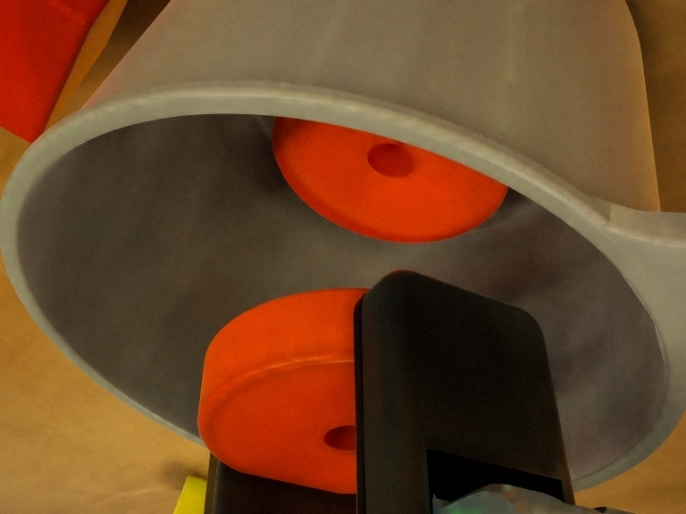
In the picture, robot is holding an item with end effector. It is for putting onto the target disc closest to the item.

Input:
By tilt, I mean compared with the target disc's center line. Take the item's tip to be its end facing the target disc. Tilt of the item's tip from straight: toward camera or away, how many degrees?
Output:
Away, 2°

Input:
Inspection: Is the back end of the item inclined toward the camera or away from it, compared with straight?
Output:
The back end is inclined 2° toward the camera.

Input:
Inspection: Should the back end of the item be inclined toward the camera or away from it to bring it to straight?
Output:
The back end should be inclined 2° away from the camera.

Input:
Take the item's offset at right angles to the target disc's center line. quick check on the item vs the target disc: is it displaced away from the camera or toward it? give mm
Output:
away from the camera, 2.2 mm

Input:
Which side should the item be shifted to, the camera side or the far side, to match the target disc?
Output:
The camera side, 2.2 mm.

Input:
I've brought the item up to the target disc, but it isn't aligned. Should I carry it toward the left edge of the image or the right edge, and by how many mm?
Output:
The left edge, 2.5 mm

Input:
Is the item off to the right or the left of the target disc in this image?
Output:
The right

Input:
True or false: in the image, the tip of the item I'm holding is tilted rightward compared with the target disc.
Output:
False

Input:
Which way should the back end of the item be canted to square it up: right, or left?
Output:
It should be canted left.
